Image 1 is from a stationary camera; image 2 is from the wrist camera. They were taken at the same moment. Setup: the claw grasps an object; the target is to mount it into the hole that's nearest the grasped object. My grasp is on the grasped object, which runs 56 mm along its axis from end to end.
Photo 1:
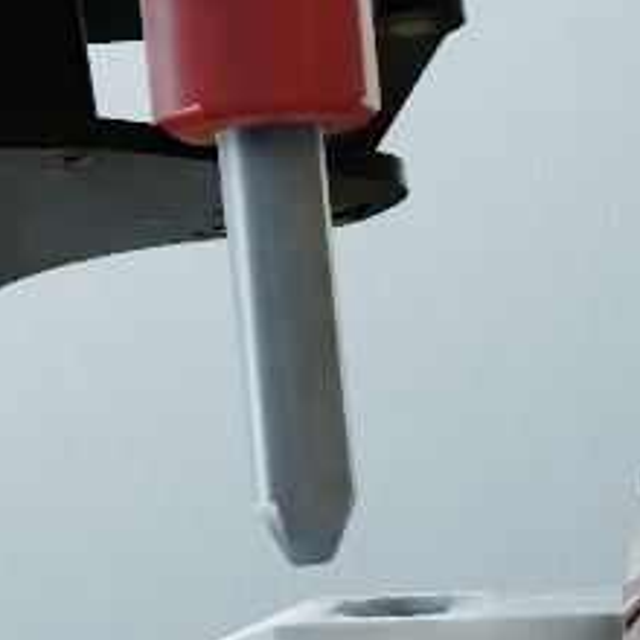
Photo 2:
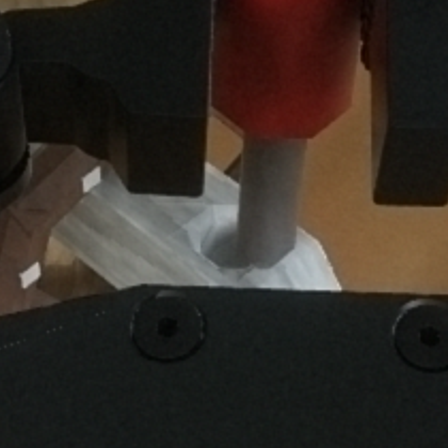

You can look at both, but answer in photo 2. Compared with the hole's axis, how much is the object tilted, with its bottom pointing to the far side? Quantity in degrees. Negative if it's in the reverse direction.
6
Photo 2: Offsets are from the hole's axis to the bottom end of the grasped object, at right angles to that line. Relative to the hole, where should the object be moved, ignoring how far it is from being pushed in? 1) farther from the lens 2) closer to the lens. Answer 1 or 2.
1
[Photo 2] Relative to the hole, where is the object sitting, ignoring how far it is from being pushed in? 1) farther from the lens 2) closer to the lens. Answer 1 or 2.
2
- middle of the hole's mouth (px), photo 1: (409, 606)
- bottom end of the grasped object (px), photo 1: (312, 565)
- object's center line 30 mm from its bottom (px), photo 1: (263, 74)
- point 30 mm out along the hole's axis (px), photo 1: (381, 103)
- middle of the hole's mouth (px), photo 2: (232, 236)
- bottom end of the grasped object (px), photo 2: (263, 261)
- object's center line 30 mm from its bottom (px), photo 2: (281, 67)
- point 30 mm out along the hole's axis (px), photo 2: (251, 25)
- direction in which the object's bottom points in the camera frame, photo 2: [-0.03, 0.70, 0.71]
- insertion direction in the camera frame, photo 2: [-0.05, 0.77, 0.63]
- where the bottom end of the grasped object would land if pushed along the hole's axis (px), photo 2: (261, 276)
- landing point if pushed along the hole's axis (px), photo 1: (315, 605)
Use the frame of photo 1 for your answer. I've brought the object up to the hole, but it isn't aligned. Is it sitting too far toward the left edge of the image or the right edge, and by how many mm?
The left edge, 6 mm
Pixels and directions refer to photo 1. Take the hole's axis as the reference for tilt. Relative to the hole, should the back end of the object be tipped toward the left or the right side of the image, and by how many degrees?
Toward the right side, 2 degrees
